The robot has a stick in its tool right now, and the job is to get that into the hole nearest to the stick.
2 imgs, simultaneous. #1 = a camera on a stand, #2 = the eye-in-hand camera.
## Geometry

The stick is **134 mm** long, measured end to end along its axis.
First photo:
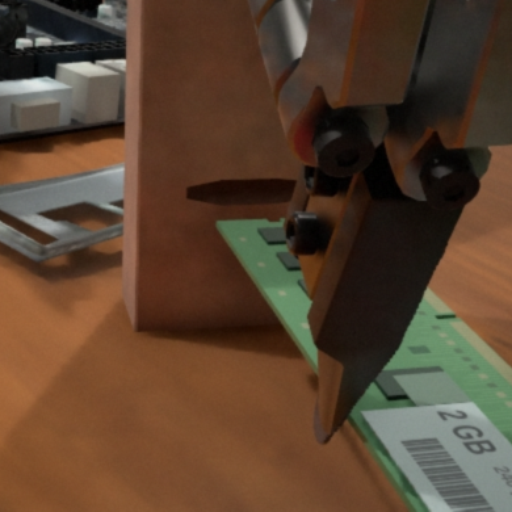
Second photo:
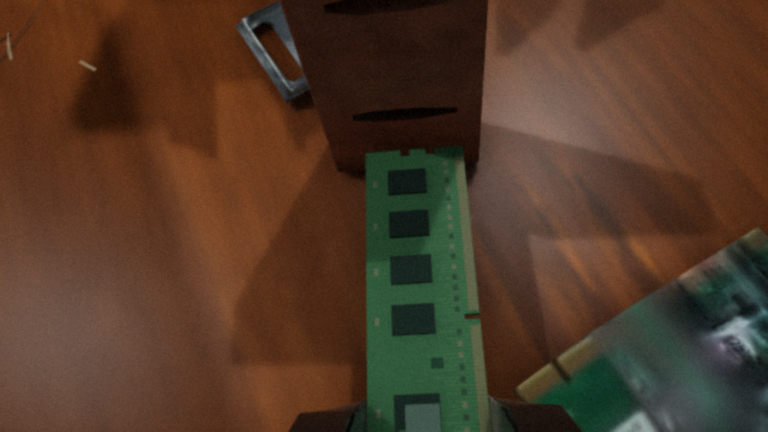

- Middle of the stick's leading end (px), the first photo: (285, 220)
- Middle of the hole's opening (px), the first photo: (261, 191)
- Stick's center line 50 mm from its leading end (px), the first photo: (361, 312)
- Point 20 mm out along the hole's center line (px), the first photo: (285, 225)
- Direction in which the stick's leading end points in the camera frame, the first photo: [-0.25, -0.34, 0.91]
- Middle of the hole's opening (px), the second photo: (404, 114)
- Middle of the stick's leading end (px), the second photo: (414, 150)
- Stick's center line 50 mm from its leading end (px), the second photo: (419, 302)
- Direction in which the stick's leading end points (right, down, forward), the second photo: [-0.01, -0.87, 0.49]
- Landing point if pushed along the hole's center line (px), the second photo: (412, 117)
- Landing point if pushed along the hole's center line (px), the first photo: (271, 200)
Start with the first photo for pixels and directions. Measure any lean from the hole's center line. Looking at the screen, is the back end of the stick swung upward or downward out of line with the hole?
upward
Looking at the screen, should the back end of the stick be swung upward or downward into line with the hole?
downward
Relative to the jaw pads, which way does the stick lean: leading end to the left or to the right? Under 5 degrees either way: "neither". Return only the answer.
neither
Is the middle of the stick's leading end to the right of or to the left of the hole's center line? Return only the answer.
Right
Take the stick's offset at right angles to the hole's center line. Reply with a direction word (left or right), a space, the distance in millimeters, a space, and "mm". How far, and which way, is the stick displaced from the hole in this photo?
right 2.2 mm
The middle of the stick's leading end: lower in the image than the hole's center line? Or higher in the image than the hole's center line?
Lower
